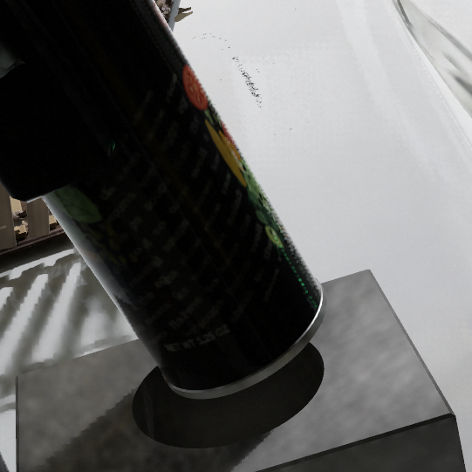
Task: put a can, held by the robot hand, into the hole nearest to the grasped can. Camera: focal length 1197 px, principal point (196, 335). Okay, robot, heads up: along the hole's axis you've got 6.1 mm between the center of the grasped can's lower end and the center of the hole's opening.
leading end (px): (245, 336)
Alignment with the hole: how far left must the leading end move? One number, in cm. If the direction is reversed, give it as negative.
0.7
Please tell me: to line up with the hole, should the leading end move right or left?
left
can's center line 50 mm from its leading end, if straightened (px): (186, 132)
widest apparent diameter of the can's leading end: 182 px
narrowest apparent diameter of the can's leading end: 88 px
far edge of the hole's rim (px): (213, 336)
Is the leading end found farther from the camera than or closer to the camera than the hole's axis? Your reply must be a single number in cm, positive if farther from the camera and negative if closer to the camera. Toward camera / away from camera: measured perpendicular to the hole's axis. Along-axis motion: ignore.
0.7
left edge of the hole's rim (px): (132, 413)
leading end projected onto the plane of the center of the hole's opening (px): (252, 359)
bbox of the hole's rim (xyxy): [132, 329, 324, 448]
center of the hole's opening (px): (226, 385)
